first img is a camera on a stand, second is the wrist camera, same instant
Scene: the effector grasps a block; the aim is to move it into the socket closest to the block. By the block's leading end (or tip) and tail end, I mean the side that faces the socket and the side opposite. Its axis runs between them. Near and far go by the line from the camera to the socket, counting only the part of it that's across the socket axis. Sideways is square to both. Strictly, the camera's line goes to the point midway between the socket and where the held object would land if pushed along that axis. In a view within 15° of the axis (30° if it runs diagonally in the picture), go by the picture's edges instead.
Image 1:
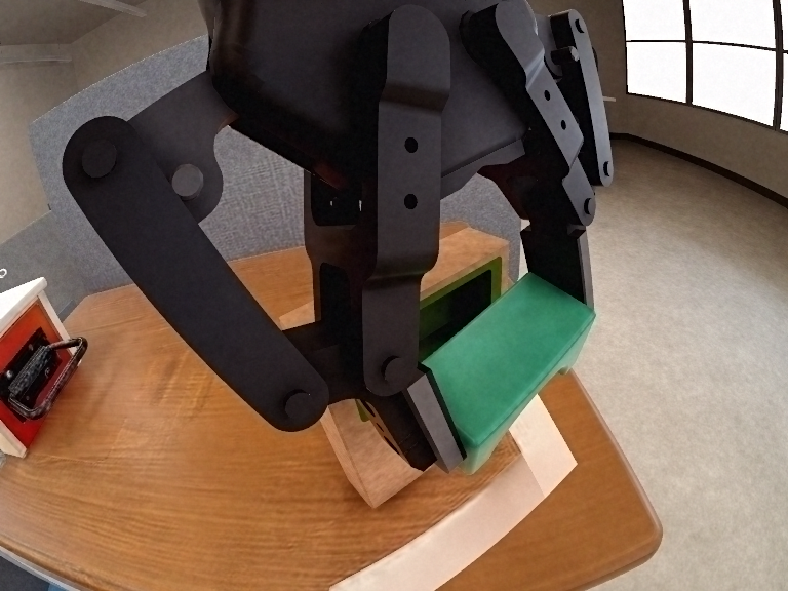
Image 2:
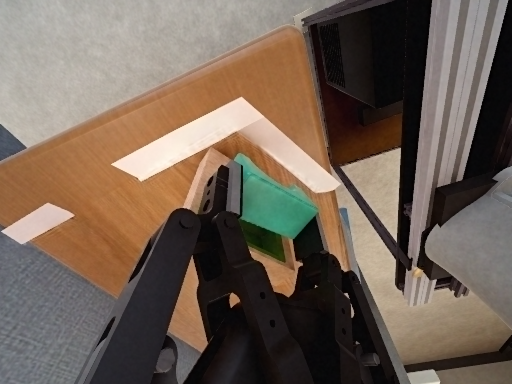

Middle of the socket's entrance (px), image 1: (436, 336)
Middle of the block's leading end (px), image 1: (471, 344)
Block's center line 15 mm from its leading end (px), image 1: (504, 370)
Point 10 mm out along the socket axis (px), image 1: (456, 349)
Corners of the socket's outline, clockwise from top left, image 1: (358, 344), (491, 267), (490, 330), (375, 409)
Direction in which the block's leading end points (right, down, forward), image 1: [-0.64, -0.50, 0.59]
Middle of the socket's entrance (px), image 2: (245, 224)
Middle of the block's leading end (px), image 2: (255, 214)
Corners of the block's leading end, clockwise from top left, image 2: (215, 186), (278, 215), (293, 240), (220, 212)
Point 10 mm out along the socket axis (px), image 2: (253, 216)
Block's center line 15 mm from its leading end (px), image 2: (267, 198)
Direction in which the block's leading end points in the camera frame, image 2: [-0.57, 0.76, 0.30]
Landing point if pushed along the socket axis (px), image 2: (242, 226)
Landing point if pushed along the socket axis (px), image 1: (441, 326)

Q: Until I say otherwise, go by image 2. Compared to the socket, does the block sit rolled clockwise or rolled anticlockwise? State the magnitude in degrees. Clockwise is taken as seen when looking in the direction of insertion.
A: 9° anticlockwise

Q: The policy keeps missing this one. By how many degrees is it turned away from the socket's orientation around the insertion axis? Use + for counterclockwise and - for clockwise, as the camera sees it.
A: 9°

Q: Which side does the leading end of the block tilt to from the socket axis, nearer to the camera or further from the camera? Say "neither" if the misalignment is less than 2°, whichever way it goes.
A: Nearer

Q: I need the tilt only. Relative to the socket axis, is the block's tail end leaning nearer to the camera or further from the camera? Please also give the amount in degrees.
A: 8° further

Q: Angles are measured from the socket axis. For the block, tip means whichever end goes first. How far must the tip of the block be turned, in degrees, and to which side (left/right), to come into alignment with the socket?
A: 6 degrees, left

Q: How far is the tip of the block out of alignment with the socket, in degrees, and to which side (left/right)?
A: 6 degrees, right

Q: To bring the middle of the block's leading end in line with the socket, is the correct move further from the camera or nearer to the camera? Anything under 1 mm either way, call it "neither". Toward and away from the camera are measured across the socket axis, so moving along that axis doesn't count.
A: Further

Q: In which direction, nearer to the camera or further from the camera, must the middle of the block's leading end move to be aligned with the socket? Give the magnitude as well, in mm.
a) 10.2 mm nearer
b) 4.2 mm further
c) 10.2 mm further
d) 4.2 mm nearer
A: b

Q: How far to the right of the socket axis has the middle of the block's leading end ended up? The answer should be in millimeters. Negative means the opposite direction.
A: -0.3
